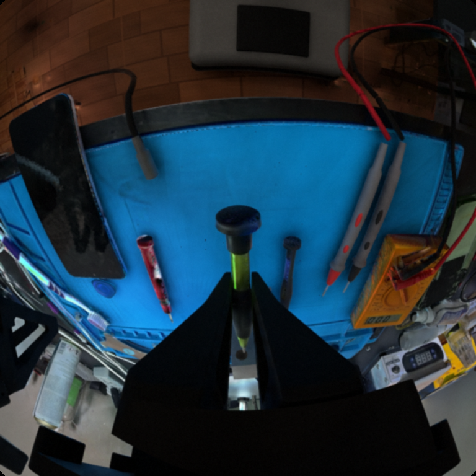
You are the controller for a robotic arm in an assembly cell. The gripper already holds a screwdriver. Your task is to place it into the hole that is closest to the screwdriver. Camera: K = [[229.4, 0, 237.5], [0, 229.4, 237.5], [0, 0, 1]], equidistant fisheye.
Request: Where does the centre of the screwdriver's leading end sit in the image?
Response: (244, 352)
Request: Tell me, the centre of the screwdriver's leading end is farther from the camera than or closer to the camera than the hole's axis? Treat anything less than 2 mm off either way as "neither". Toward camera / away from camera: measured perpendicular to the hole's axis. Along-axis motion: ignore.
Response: neither
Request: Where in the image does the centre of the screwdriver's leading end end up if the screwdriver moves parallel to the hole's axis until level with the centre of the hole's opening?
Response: (244, 354)
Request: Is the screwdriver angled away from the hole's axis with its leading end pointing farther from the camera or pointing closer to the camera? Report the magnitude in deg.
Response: 1° closer
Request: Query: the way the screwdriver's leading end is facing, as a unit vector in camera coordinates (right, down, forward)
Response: [0.04, 0.82, 0.57]
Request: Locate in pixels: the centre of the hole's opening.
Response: (241, 354)
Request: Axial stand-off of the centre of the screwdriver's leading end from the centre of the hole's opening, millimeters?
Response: 3.2 mm
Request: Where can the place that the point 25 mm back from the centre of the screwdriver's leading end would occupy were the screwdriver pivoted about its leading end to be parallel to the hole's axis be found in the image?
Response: (243, 335)
